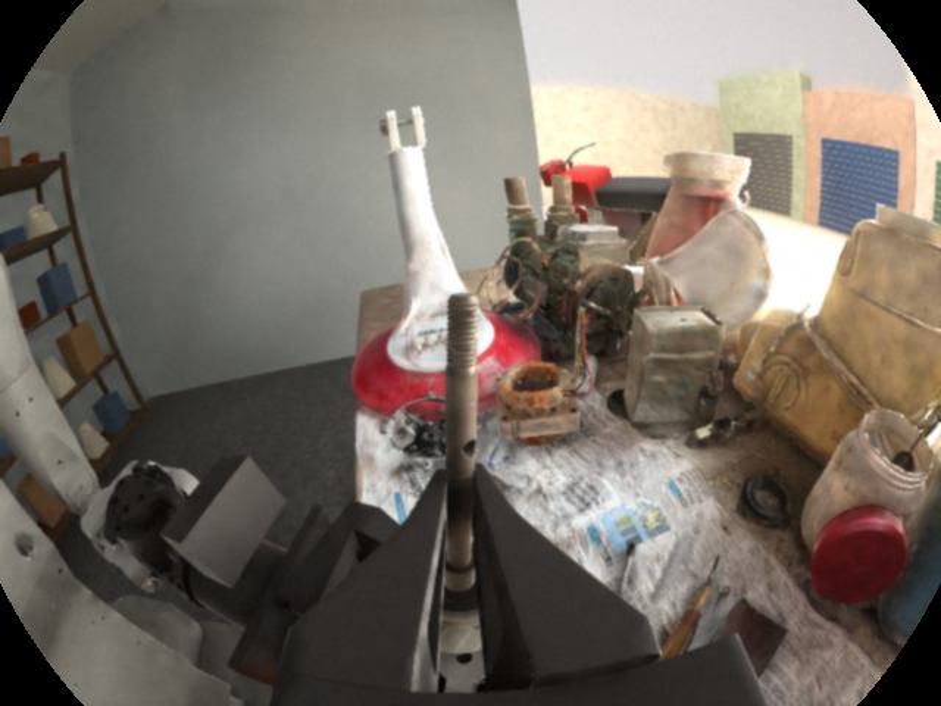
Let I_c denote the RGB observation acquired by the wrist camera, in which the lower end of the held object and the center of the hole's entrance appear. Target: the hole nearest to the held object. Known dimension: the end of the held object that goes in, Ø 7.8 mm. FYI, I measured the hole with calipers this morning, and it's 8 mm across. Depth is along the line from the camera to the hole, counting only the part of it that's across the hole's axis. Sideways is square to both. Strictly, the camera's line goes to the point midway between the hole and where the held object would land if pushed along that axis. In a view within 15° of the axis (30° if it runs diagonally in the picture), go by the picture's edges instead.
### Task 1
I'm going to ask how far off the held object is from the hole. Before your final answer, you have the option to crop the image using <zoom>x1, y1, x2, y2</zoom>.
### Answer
<zoom>410, 556, 560, 706</zoom>
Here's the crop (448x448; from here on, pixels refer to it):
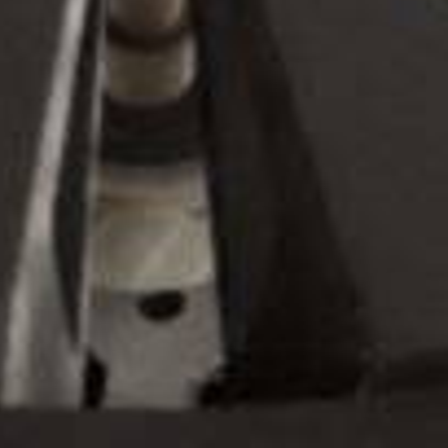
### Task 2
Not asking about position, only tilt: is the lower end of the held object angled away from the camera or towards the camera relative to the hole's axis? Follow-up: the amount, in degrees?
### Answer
5° towards
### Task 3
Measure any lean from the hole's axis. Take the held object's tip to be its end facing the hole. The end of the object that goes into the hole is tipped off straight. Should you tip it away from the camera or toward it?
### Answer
away
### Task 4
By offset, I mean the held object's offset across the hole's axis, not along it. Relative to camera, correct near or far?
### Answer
Near
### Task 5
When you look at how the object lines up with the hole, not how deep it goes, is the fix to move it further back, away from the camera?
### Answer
No
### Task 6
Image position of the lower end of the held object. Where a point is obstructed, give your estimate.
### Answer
(143, 277)
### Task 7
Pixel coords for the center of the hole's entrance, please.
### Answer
(160, 301)
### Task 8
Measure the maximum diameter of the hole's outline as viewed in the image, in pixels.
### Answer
49
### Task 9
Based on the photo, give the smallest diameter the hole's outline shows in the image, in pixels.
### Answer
42
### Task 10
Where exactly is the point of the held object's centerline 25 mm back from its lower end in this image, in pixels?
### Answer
(143, 213)
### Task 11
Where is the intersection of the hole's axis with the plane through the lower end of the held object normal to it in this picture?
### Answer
(158, 298)
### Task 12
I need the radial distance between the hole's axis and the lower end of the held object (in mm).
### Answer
5
